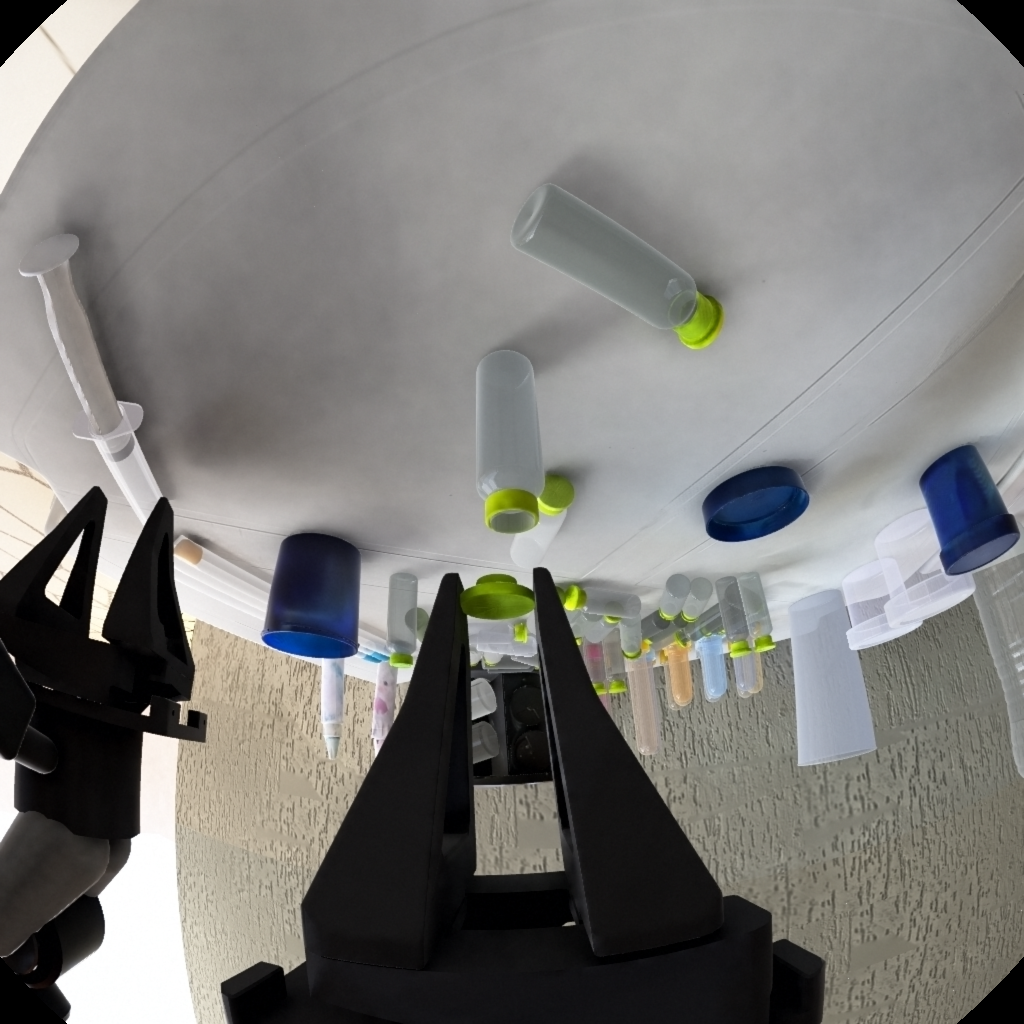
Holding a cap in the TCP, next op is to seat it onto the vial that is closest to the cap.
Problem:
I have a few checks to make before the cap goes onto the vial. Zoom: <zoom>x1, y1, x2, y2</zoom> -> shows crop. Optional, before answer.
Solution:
<zoom>410, 440, 590, 620</zoom>
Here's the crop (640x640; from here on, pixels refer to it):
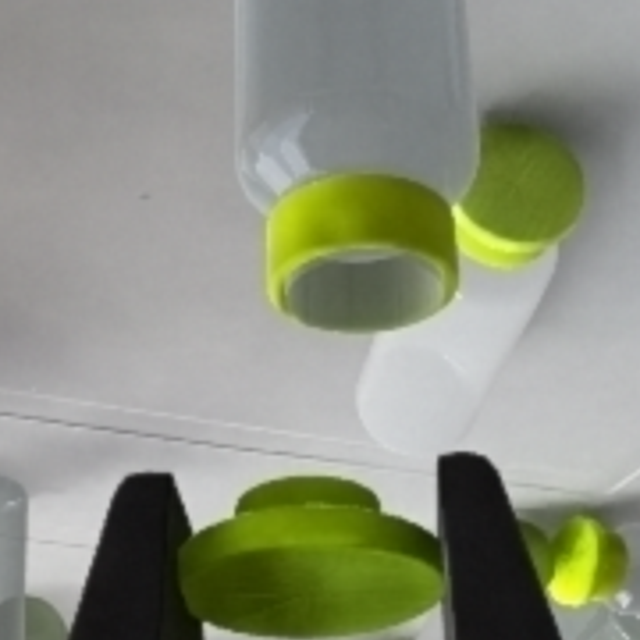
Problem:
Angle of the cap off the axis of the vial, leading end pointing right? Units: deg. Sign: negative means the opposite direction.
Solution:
+0.1
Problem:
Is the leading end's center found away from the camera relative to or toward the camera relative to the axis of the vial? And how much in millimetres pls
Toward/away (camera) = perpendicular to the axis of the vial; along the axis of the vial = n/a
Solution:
Toward, 5.2 mm
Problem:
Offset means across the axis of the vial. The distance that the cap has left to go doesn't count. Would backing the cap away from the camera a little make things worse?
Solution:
No
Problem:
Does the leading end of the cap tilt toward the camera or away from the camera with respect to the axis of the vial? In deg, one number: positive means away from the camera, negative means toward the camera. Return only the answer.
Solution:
+1.7
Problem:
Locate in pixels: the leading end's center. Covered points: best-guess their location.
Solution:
(307, 503)
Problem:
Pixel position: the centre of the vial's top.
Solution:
(364, 291)
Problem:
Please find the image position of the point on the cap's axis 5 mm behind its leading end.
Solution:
(310, 574)
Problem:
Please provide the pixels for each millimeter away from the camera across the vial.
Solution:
6.6
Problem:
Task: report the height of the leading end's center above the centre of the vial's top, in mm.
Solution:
18.6 mm
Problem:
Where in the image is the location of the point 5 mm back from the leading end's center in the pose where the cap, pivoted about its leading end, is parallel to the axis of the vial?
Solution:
(310, 575)
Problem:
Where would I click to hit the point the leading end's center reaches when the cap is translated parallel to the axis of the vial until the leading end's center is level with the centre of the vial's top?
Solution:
(298, 258)
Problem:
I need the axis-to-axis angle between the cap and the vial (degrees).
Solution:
1.7 deg
